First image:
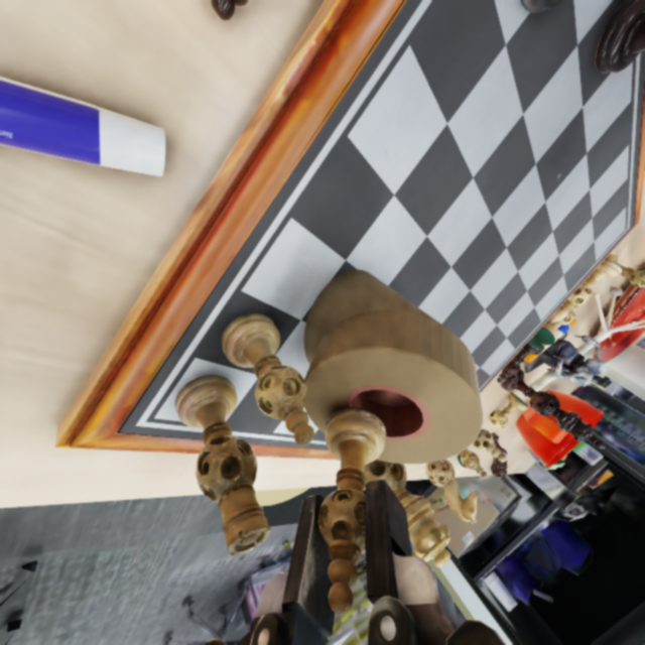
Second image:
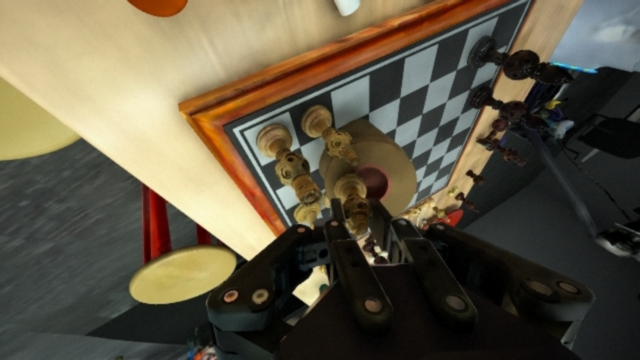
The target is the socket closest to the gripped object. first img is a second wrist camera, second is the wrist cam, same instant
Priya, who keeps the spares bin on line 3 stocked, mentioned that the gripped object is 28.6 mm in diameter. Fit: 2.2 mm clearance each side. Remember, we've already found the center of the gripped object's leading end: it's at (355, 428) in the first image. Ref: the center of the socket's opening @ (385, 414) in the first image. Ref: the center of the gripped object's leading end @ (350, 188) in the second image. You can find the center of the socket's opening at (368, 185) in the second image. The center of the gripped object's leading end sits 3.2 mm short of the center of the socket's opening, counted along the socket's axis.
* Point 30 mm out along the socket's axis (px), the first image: (376, 478)
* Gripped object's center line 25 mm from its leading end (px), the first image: (351, 476)
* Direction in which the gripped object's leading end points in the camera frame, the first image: [0.16, -0.50, 0.85]
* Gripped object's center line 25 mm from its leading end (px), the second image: (353, 199)
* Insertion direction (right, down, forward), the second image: [0.17, -0.38, 0.91]
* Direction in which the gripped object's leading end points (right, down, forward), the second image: [0.01, -0.33, 0.94]
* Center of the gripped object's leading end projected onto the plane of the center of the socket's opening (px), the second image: (350, 186)
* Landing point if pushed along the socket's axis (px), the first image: (356, 423)
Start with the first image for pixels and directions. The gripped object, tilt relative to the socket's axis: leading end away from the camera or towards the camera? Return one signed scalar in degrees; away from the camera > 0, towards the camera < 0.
8
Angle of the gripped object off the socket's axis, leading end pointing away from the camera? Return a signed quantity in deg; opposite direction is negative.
8
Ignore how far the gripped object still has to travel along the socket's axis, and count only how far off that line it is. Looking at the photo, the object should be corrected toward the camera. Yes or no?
Yes
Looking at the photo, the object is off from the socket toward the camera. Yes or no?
No
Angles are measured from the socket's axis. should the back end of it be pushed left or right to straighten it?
left
